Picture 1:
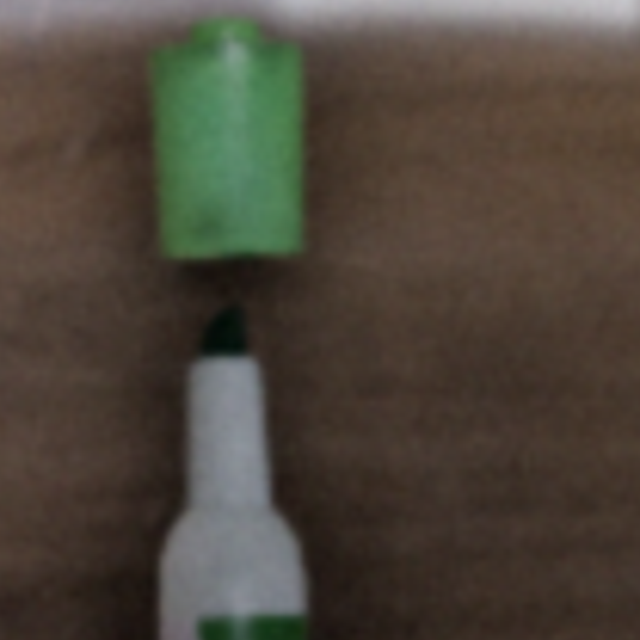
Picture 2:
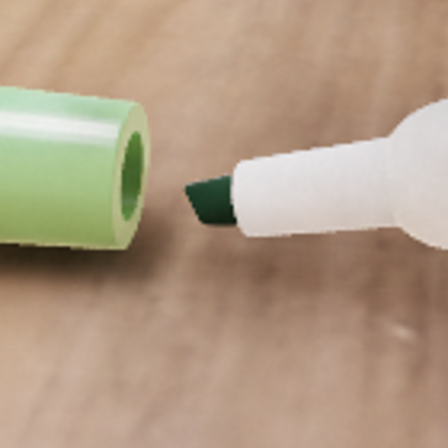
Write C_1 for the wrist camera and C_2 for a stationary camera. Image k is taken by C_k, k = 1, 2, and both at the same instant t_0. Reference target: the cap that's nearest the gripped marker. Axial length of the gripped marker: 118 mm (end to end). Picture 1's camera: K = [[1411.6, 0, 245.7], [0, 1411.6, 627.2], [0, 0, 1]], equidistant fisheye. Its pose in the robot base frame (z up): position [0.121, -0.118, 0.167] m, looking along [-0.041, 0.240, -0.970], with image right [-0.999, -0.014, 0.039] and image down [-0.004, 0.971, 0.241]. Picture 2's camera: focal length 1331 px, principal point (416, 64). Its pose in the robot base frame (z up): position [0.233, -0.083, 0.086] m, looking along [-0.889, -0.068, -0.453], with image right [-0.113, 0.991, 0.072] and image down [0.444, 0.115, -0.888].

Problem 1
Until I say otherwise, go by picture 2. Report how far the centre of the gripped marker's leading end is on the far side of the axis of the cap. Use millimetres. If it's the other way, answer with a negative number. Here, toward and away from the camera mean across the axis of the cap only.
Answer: 0.6
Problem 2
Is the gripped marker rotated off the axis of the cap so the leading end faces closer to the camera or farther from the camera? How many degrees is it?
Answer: Farther, 8°
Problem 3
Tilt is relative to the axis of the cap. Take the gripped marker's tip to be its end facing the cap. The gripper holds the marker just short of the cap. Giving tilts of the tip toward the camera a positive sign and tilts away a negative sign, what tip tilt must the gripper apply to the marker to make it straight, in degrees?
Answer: +8°
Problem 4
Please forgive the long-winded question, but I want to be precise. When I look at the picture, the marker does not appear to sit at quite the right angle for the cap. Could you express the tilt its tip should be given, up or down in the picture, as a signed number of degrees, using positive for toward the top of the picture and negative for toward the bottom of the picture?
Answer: +11°
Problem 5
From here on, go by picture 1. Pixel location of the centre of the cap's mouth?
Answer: (232, 255)
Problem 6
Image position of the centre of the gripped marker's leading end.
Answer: (229, 305)
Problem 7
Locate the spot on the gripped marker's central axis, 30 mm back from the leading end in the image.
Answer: (238, 571)
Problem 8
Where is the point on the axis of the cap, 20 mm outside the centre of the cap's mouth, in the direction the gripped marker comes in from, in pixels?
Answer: (239, 433)
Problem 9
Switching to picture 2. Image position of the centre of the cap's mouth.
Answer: (131, 175)
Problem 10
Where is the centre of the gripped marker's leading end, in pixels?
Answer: (183, 198)
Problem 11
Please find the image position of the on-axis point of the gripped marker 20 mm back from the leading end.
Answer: (366, 177)
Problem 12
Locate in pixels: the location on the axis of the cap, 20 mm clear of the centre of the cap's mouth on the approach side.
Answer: (318, 193)
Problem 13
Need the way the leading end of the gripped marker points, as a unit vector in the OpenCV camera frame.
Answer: [-0.98, 0.13, 0.14]
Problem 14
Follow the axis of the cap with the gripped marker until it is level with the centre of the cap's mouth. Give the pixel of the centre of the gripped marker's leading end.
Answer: (131, 193)
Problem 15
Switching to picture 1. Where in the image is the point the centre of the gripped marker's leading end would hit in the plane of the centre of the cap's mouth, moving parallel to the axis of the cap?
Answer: (227, 256)
